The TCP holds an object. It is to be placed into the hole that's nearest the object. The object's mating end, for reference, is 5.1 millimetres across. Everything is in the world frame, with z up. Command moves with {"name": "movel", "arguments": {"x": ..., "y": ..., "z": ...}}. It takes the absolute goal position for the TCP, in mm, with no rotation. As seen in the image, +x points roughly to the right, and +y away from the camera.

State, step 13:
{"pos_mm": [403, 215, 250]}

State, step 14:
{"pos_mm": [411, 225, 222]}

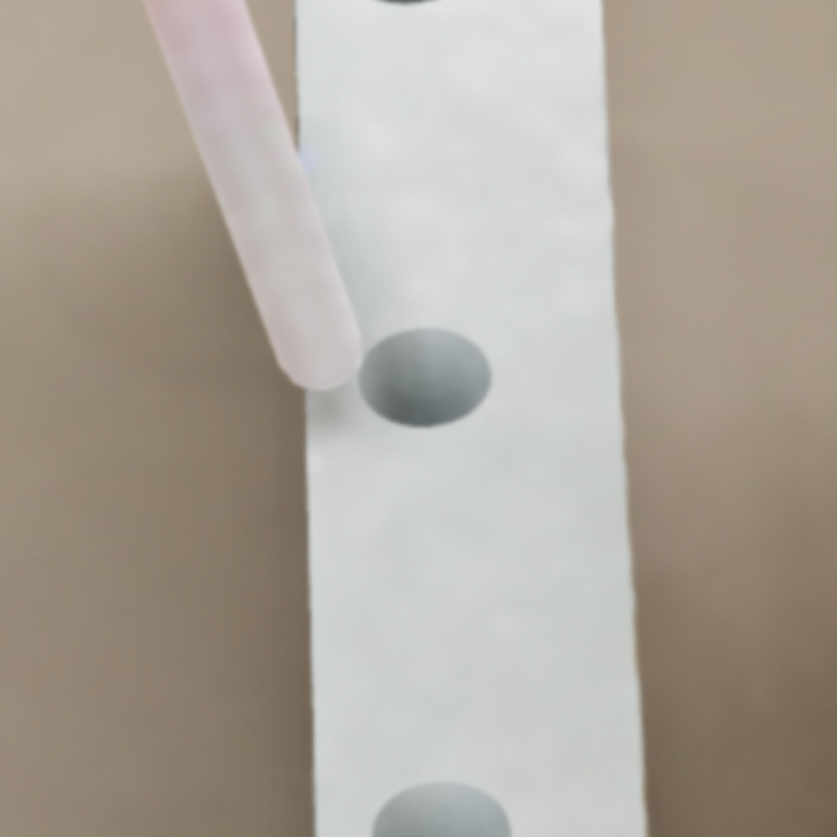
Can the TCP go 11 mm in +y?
{"name": "movel", "arguments": {"x": 411, "y": 236, "z": 222}}

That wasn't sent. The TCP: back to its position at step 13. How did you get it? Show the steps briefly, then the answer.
Now at [411, 225, 222]
Move by [-8, -10, 28]
x: 411 - 8 = 403
y: 225 - 10 = 215
z: 222 + 28 = 250
Answer: {"name": "movel", "arguments": {"x": 403, "y": 215, "z": 250}}
